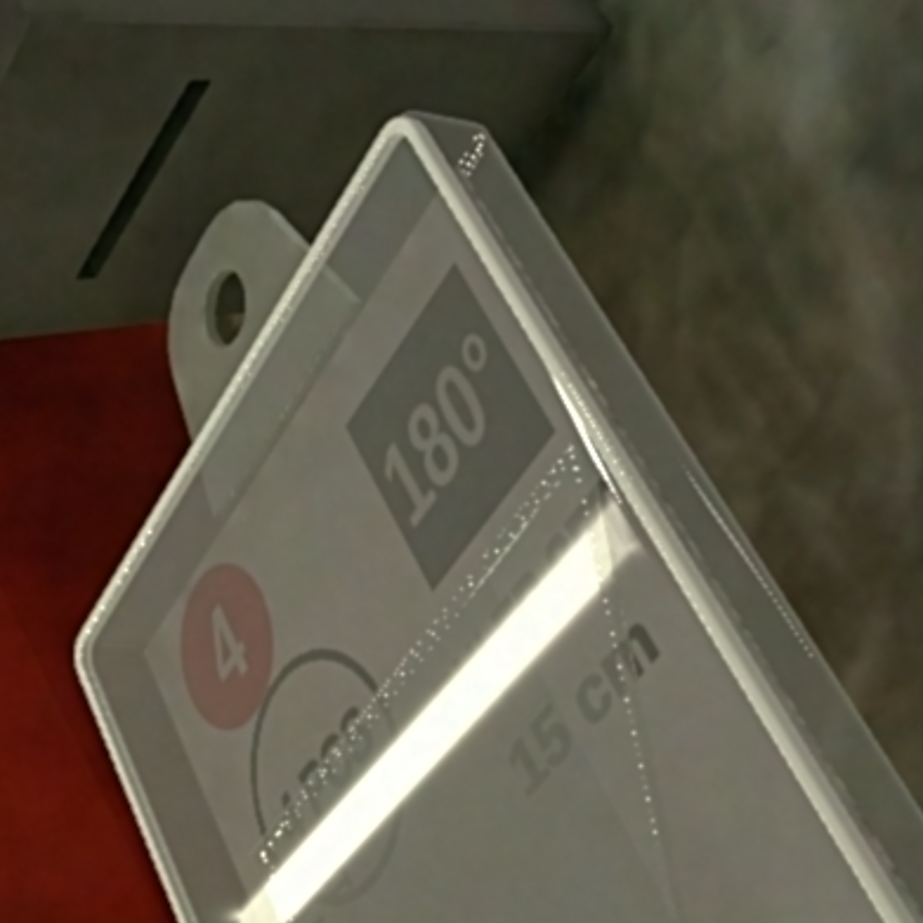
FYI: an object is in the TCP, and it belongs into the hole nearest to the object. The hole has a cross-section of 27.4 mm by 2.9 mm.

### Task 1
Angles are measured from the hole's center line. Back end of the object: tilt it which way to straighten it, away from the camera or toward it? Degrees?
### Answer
Away from the camera, 12°

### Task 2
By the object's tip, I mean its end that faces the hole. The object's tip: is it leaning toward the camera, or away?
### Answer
away

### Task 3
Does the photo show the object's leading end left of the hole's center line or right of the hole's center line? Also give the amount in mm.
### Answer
1.7 mm right

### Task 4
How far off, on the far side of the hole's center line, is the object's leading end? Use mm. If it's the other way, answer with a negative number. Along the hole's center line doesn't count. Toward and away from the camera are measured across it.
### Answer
-0.4

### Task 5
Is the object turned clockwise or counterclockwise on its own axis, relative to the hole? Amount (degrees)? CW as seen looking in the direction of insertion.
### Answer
2° clockwise

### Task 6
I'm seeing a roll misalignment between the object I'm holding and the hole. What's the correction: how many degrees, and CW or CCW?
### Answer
2° CCW

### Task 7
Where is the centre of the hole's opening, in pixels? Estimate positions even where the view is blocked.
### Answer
[139, 184]

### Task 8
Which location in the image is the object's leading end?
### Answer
[201, 249]

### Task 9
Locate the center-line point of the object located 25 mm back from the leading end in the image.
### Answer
[295, 440]

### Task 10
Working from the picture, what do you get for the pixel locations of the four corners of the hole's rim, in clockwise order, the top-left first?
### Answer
[188, 79], [212, 79], [95, 278], [73, 280]

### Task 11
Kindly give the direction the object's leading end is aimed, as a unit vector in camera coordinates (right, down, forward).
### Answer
[-0.37, -0.80, 0.47]

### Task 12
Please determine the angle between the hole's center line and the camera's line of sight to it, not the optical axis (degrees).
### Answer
58

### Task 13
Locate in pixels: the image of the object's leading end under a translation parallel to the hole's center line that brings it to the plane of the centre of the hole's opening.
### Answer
[153, 172]
